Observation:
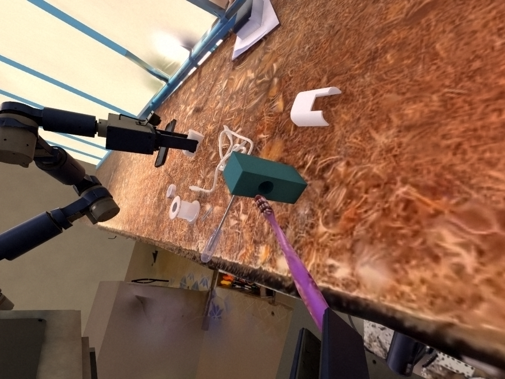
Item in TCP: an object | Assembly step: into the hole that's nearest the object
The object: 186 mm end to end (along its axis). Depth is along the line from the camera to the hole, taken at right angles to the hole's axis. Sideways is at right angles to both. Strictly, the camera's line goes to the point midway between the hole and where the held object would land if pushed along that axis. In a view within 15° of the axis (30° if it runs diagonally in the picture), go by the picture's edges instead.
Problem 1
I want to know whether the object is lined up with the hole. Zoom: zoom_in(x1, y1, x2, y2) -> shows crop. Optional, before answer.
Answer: zoom_in(210, 160, 310, 260)
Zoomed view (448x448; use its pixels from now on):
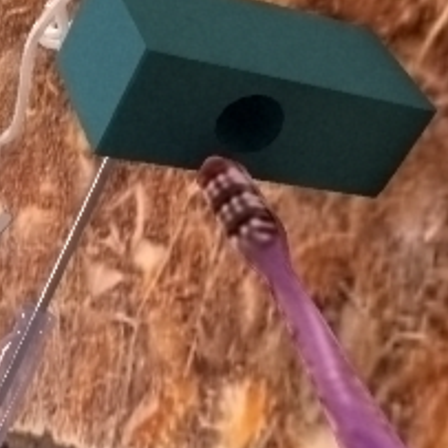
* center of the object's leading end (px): (215, 165)
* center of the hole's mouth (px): (249, 125)
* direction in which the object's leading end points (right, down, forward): [-0.33, -0.61, 0.72]
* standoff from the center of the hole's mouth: 4.8 mm
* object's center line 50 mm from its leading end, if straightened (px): (296, 318)
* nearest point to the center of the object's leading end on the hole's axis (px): (256, 137)
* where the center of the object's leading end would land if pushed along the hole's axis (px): (209, 152)

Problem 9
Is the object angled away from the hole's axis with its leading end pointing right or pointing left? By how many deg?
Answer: left, 1°

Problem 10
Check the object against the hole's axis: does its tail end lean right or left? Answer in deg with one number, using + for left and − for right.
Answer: -1
